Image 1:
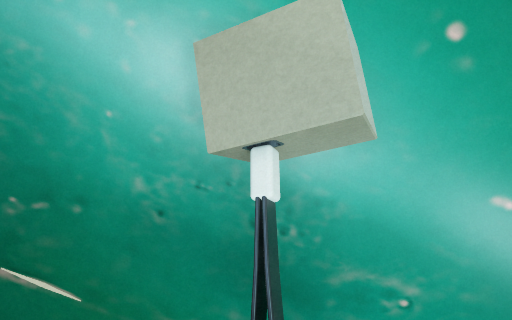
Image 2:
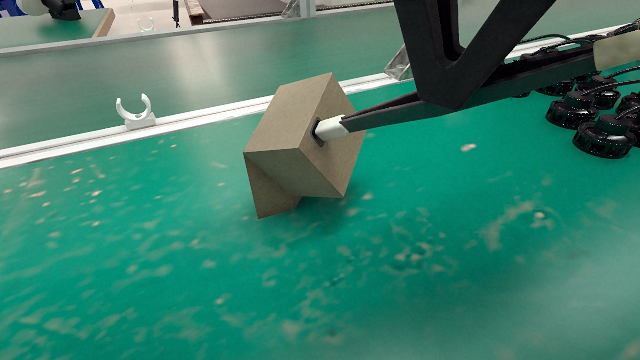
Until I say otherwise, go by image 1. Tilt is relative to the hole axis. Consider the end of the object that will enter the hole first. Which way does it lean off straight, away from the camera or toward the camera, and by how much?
Away from the camera, 9.9°

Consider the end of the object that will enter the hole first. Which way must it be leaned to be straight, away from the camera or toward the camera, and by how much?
Toward the camera, 9.9°

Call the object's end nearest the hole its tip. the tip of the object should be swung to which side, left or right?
left

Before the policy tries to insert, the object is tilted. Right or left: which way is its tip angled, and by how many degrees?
Right, 7.8 degrees

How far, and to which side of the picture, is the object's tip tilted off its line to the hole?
7.8° to the right

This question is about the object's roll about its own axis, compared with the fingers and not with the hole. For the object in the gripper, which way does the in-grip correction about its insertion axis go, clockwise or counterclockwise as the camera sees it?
clockwise
